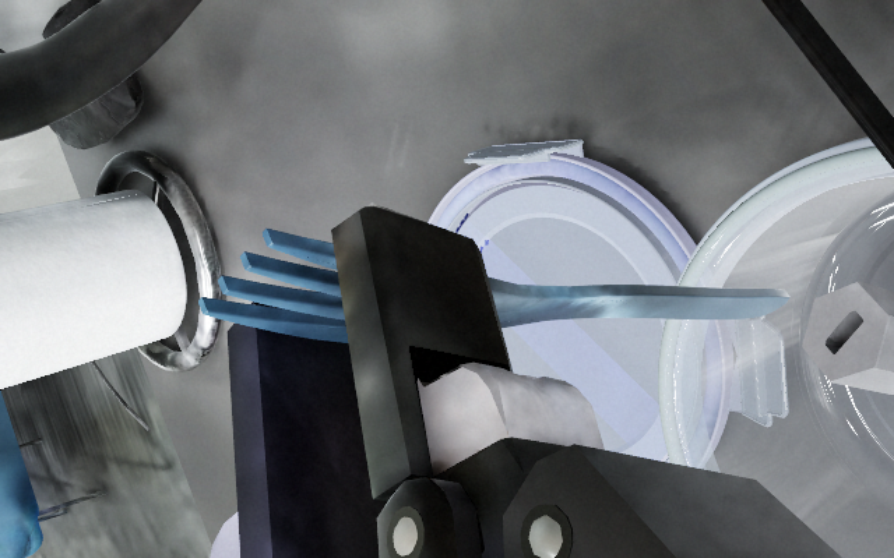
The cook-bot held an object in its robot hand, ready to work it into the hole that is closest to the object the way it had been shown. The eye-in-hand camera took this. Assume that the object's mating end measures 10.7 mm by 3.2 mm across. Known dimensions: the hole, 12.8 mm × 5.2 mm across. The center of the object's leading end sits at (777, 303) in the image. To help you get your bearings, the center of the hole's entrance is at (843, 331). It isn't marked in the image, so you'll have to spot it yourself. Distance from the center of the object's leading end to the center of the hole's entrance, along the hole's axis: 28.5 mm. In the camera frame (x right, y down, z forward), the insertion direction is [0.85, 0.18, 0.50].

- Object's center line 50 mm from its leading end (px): (683, 300)
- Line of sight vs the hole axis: 38°
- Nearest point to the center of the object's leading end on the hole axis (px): (771, 314)

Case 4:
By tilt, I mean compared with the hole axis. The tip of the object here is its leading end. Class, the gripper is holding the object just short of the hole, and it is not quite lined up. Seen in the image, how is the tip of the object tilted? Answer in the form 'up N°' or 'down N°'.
up 5°

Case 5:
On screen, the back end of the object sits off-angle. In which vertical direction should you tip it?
Up

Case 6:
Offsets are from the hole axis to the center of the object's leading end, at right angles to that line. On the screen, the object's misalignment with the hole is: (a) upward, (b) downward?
(a) upward

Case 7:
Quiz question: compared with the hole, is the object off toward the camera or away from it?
Toward it

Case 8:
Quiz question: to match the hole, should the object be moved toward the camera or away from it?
Away from it

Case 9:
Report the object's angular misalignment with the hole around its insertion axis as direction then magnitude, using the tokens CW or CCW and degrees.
CW 16

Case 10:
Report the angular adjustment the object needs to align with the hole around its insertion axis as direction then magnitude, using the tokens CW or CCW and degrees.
CCW 16

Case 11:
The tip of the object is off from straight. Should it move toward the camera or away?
toward

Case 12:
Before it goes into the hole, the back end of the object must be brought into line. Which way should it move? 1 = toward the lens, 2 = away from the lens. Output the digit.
2
